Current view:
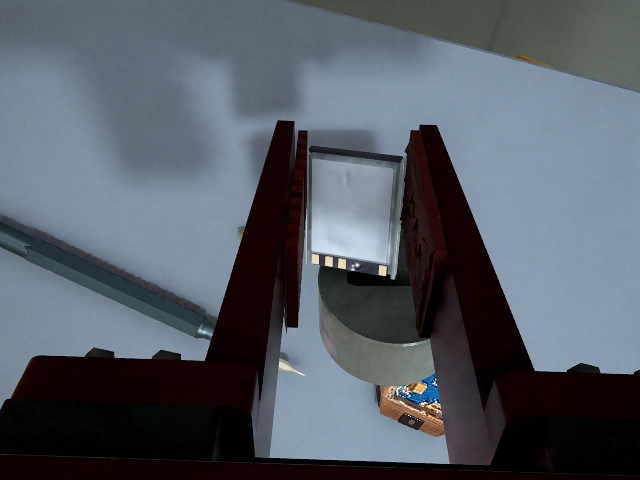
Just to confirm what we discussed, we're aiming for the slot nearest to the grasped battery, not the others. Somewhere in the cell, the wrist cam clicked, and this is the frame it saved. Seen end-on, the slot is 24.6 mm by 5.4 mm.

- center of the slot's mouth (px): (394, 277)
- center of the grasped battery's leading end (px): (349, 269)
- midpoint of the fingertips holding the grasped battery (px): (354, 167)
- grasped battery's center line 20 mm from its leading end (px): (352, 197)
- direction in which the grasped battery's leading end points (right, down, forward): [-0.01, 0.88, 0.48]
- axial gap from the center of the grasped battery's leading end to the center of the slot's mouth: 5.9 mm
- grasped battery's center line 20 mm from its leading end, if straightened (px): (352, 216)
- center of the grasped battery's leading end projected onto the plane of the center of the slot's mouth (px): (348, 283)

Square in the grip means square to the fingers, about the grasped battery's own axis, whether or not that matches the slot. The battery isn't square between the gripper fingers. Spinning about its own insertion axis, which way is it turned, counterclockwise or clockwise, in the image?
clockwise

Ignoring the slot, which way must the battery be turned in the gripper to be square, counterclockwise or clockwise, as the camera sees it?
It must be turned counterclockwise in the gripper.

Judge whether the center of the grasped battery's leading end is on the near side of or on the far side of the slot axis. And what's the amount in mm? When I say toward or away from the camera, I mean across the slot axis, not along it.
3.2 mm to the near side

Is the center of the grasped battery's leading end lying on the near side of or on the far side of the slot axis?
near side

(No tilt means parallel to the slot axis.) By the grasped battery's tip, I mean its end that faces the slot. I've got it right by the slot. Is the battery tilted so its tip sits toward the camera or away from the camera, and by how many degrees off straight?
Tip toward the camera, 22.0°

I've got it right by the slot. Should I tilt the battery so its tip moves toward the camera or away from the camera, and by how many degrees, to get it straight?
Tip away from the camera, 22.0°

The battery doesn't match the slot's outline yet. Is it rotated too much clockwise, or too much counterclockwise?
It's rotated too much clockwise.

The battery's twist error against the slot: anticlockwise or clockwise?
The twist error is clockwise.

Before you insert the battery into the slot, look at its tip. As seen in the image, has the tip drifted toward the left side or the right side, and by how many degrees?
The right side, 1.5 degrees

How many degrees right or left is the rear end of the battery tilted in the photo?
1.5° left.
